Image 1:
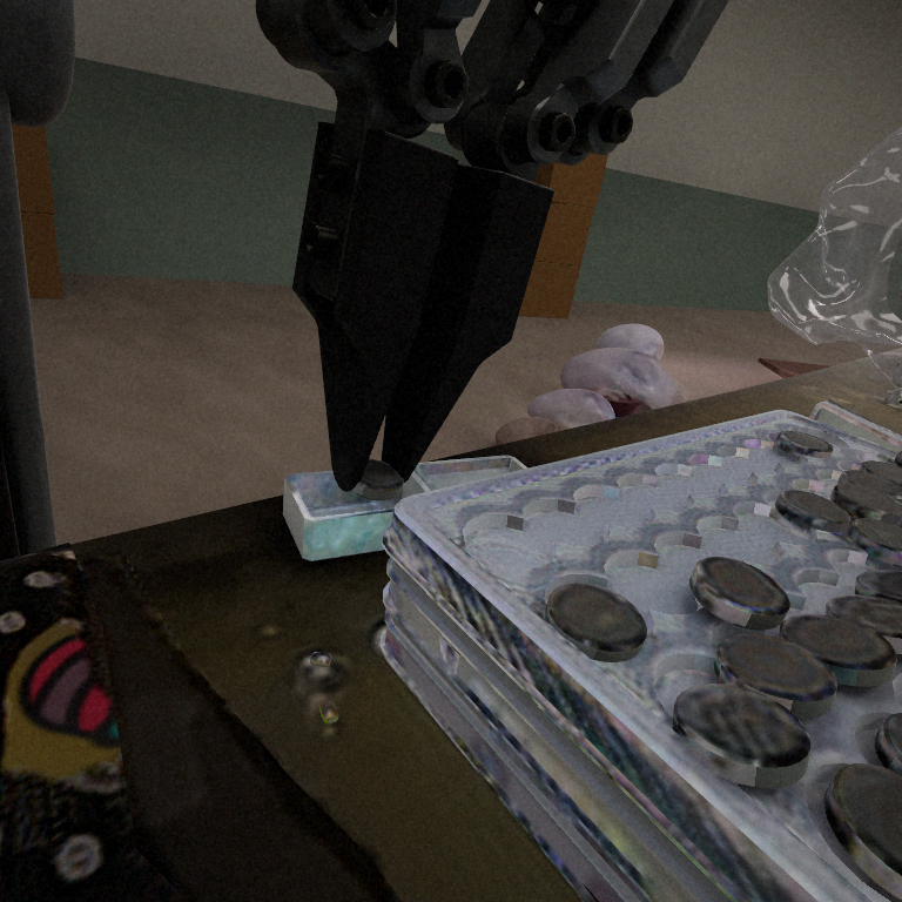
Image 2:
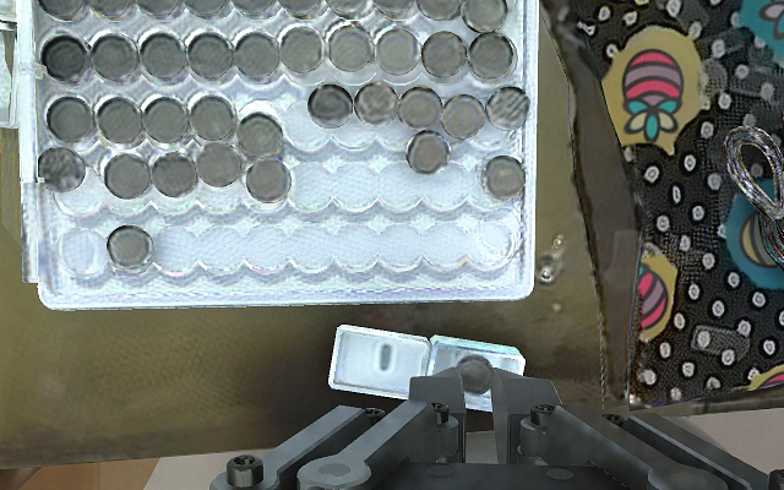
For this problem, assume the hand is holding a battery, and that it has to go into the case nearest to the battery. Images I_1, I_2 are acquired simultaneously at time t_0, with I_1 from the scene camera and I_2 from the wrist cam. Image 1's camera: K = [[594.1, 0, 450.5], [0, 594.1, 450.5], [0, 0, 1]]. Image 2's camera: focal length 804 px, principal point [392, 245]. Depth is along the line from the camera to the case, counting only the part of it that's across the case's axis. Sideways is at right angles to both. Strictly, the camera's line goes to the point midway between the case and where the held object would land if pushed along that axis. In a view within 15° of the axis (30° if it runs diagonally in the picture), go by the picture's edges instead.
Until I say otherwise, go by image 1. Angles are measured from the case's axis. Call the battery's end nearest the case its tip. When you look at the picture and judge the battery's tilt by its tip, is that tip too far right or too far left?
The tip is too far left.

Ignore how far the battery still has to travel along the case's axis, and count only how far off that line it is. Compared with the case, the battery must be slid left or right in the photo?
Left

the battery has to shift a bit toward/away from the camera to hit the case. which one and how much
away, 1.6 mm

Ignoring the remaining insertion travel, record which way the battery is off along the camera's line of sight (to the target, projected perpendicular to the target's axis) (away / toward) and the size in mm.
Toward, 1.6 mm

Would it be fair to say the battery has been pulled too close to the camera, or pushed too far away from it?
pulled
